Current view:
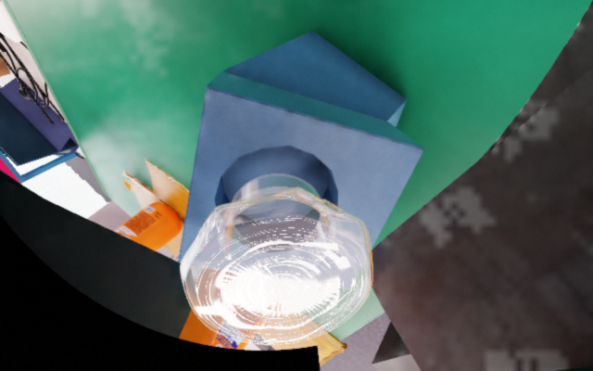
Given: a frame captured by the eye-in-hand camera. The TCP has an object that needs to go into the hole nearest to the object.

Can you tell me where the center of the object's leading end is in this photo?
(276,214)
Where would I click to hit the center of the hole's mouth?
(278,204)
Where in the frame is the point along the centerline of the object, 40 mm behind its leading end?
(282,287)
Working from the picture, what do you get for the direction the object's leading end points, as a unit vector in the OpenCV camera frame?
[-0.10, -0.51, 0.85]
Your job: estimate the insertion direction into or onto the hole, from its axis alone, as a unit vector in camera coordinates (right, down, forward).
[-0.10, -0.47, 0.88]
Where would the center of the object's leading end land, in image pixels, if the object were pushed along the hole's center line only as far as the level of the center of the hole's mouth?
(276,204)
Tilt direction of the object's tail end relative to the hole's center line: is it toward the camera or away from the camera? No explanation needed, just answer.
Away
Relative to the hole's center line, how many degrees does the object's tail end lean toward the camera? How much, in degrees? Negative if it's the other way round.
-3.0
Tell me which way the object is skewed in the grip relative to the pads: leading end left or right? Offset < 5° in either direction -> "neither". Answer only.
neither
